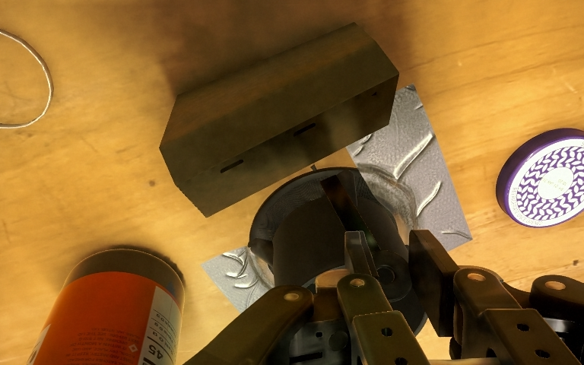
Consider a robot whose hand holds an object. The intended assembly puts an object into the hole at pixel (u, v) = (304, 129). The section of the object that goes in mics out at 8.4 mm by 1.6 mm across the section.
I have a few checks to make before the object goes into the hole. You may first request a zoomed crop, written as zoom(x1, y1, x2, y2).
zoom(250, 90, 430, 270)
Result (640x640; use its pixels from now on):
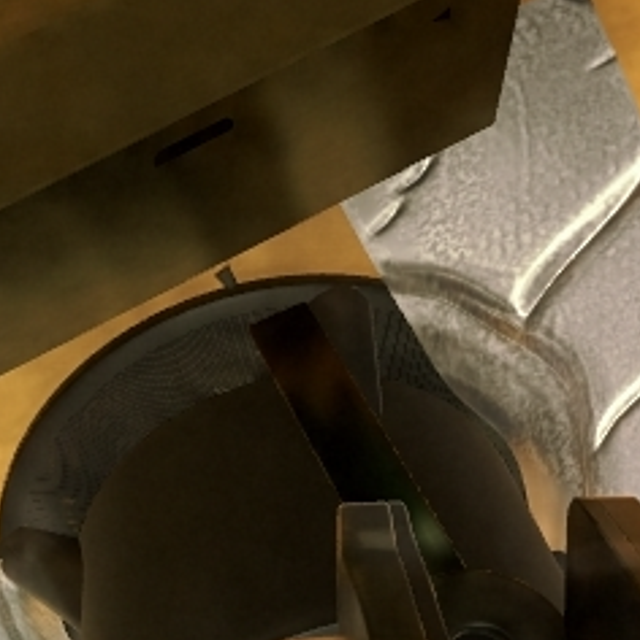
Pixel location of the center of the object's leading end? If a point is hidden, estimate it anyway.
(276,313)
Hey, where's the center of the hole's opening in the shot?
(193,141)
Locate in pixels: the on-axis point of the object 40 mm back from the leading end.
(446,599)
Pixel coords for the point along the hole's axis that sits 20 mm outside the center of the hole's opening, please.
(278,282)
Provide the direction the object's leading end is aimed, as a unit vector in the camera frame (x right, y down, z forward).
[-0.43, -0.79, 0.44]
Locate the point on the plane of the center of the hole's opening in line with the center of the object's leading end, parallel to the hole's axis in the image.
(212,207)
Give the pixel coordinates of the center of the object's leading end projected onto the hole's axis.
(262,254)
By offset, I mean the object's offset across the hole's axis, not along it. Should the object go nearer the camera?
Yes
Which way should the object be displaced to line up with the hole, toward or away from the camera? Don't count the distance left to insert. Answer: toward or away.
toward
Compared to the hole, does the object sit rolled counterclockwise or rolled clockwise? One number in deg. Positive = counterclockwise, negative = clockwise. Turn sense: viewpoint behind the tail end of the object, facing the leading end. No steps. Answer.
-6
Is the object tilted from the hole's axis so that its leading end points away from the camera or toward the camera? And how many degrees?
Away, 4 degrees
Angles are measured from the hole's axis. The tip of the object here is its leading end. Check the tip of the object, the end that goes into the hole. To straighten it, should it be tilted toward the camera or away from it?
Toward the camera
